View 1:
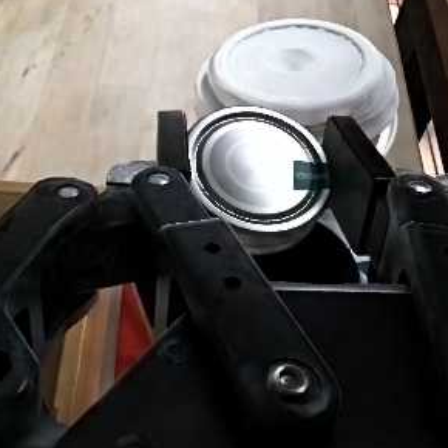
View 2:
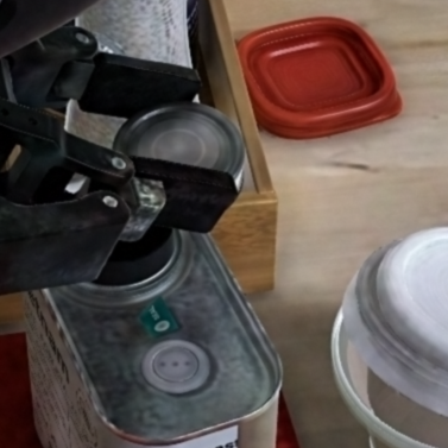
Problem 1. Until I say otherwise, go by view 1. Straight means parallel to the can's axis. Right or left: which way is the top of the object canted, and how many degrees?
Right, 7.1 degrees
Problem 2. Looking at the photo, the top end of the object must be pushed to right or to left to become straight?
left
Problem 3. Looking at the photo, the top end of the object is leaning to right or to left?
right
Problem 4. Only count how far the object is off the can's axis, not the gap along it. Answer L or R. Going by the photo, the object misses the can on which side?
L
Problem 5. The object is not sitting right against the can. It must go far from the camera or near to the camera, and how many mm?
Near to the camera, by 19.2 mm.
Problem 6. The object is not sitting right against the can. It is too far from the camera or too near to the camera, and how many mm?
Too far from the camera, by 19.2 mm.
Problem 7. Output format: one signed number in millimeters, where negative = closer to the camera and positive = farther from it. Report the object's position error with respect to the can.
19.2
